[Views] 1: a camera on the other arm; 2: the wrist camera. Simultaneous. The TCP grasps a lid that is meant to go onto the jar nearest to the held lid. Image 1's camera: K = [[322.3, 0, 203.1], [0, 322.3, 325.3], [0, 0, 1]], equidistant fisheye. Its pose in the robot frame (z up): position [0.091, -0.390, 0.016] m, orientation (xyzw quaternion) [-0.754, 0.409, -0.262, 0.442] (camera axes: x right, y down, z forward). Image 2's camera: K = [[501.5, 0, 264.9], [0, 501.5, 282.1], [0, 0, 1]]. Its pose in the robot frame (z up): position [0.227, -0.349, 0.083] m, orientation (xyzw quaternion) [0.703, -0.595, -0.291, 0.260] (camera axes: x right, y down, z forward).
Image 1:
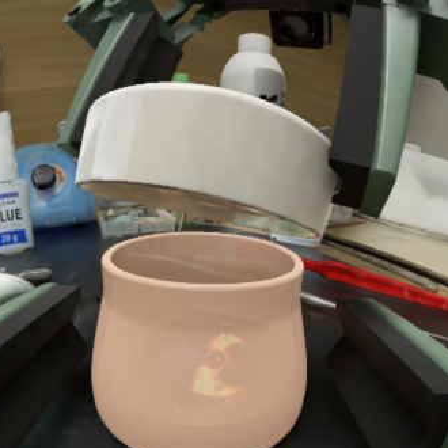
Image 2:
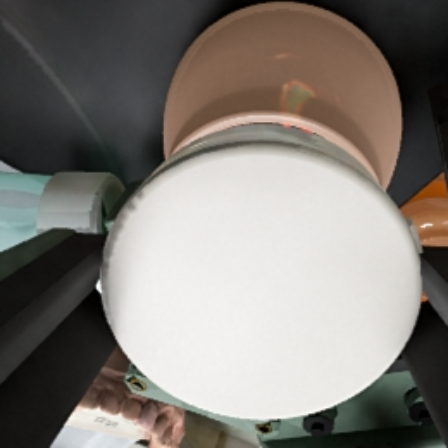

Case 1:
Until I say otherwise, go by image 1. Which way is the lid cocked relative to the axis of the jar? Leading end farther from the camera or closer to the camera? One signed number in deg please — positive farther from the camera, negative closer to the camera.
-12

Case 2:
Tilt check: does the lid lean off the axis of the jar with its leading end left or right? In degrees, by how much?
10° left

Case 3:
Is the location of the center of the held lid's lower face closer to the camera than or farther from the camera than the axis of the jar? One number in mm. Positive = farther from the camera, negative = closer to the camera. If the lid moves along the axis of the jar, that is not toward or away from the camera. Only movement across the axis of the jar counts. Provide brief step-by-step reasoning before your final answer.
Image 1: leading end at (197, 210), jar at (203, 251)
Image 2: leading end at (262, 260), jar at (269, 217)
Let g be the gap along the axis, d the offset away from image 1's camera, and s the offset to the right in image 1
s ≈ -1.6 mm
In image 1 it looks 9.5 mm out along the axis: 0.97 g + 0.26 d = 9.5
In image 2 it looks 9.0 mm out along the axis: 0.62 g - 0.67 d - 0.41 s = 9.0
Solving: g = 10.5 mm, d = -2.7 mm
Final answer: -2.7

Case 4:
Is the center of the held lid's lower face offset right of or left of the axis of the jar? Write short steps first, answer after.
Leading end at (197, 210), jar at (203, 251)
Gap along the axis ≈ 10.6 mm
Pushed straight on, it lands at (196, 253)
Its miss has a component of 6.6 px left
Scale that way ≈ 4.12 px/mm
Offset = 6.6 / 4.12 = 1.6 mm
Final answer: left
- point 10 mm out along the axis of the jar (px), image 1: (204, 211)
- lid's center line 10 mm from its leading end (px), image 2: (261, 284)
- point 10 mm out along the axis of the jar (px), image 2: (264, 247)
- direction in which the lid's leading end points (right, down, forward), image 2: [0.02, -0.50, 0.86]
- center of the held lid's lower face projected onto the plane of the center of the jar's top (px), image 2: (267, 228)

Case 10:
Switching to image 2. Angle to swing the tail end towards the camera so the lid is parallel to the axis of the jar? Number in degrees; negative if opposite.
-16

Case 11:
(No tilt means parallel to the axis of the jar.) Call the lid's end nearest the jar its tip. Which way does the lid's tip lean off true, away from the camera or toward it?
Away
